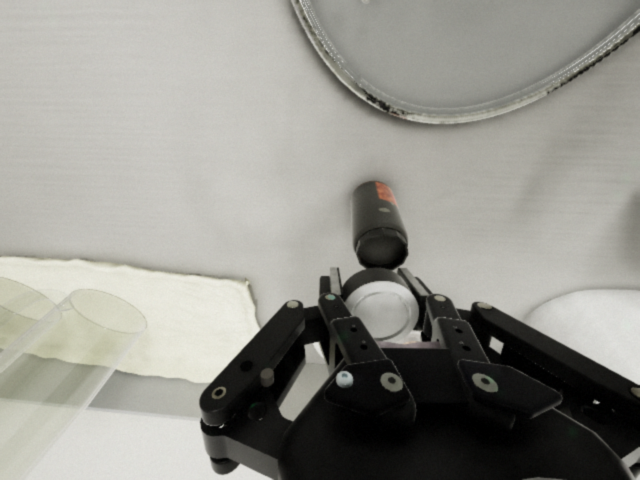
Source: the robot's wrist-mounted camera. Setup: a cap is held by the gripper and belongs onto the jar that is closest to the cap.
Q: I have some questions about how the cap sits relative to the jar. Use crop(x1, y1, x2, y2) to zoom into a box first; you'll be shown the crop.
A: crop(310, 200, 460, 350)
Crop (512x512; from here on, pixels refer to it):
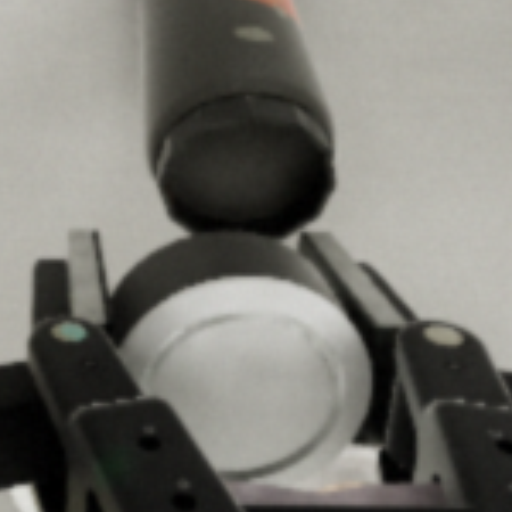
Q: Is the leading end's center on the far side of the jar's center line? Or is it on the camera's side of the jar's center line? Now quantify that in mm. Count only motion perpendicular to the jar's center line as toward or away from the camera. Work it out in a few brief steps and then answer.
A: Leading end at (217, 335), jar at (246, 185)
Gap along the axis ≈ 35.0 mm
Pushed straight on, it lands at (201, 202)
Its miss has a component of 10.5 px away from the camera
Scale that way ≈ 3.62 px/mm
Offset = 10.5 / 3.62 = 2.9 mm
Final answer: far side, 2.9 mm
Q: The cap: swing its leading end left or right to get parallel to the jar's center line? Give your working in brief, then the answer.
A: Leading end at (217, 335)
10 mm back along its center line: (230, 371)
If it were straight, that would be at (222, 384)
The difference has a component of 9.4 px right
At about 6.2 px/mm, that's 9.4 / 6.2 = 1.5 mm
Its back end leans asin(1.5 / 10) = 9° that way, so its leading end points left
Final answer: right
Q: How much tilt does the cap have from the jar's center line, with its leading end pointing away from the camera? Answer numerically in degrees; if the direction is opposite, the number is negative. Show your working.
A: Leading end at (217, 335)
10 mm back along its center line: (230, 371)
If it were straight, that would be at (222, 384)
The difference has a component of 10.0 px towards the camera
At about 3.79 px/mm, that's 10.0 / 3.79 = 2.6 mm
Its back end leans asin(2.6 / 10) = 15° that way, so its leading end points away from the camera
Final answer: 15
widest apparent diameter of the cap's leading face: 238 px
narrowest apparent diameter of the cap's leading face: 198 px
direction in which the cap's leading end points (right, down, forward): [0.00, -0.35, 0.94]
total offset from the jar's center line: 10.0 mm
